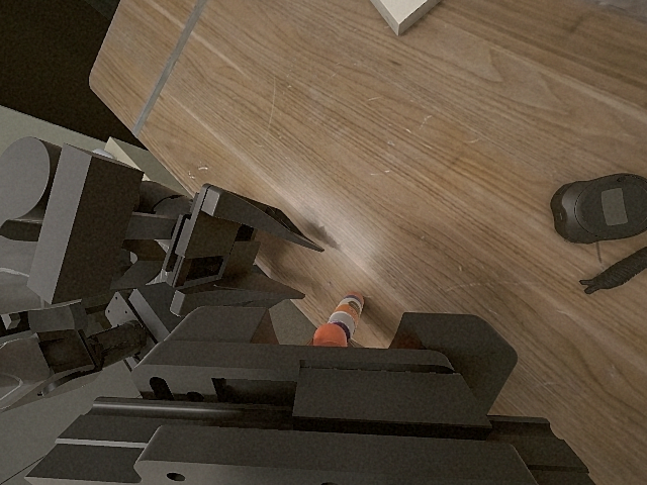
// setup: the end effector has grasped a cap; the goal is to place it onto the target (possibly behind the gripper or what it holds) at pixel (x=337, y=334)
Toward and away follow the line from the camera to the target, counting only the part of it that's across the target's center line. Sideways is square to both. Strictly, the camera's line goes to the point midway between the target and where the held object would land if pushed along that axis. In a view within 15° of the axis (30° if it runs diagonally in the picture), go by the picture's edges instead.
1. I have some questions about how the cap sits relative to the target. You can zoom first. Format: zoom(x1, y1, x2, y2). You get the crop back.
zoom(290, 270, 400, 380)
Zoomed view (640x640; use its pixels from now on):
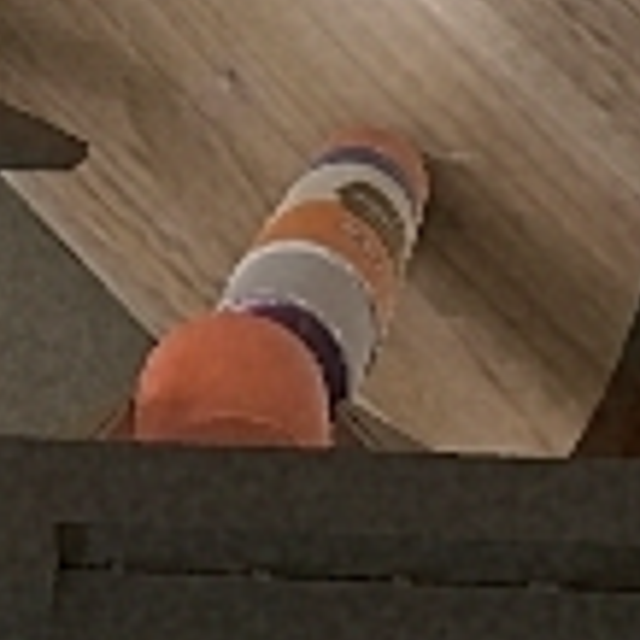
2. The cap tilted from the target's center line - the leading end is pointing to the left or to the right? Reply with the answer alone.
left
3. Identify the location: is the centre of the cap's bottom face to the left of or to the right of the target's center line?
left
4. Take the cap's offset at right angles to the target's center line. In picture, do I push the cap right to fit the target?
Yes
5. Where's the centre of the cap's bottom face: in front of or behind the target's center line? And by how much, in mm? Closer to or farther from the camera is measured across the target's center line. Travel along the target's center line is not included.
2.0 mm behind
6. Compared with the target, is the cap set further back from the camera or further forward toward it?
Further back
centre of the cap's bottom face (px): (231, 401)
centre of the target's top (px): (273, 374)
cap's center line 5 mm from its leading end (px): (231, 422)
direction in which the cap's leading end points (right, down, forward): [0.03, -0.09, 1.00]
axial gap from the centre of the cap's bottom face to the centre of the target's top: 9.0 mm
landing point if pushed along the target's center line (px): (247, 372)
